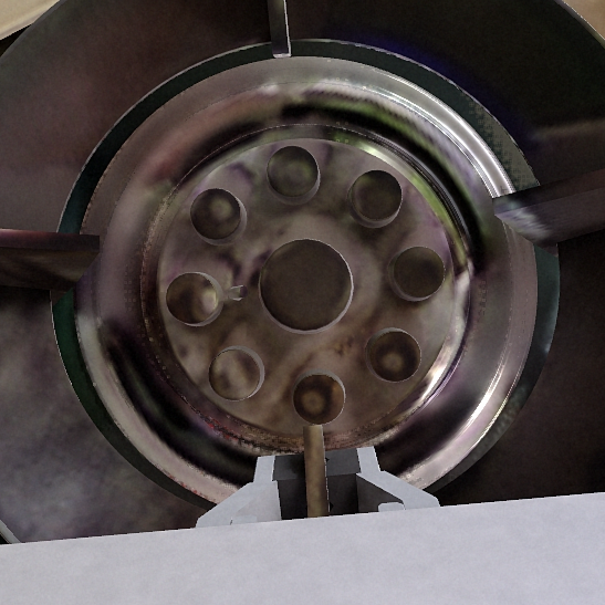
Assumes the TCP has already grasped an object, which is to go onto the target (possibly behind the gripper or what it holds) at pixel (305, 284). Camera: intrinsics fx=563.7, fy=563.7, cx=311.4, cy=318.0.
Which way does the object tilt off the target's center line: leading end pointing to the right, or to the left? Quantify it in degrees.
right, 2.4°
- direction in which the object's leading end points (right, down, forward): [0.04, 0.22, 0.98]
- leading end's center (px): (304, 278)
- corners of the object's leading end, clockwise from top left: (282, 25), (600, 250), (331, 596), (13, 305)

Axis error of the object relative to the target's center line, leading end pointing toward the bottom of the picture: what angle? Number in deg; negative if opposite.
12.0

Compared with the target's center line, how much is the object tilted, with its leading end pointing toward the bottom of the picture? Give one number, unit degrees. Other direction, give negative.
12.0
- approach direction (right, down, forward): [-0.01, 0.01, 1.00]
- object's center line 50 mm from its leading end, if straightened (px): (303, 264)
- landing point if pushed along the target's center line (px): (304, 284)
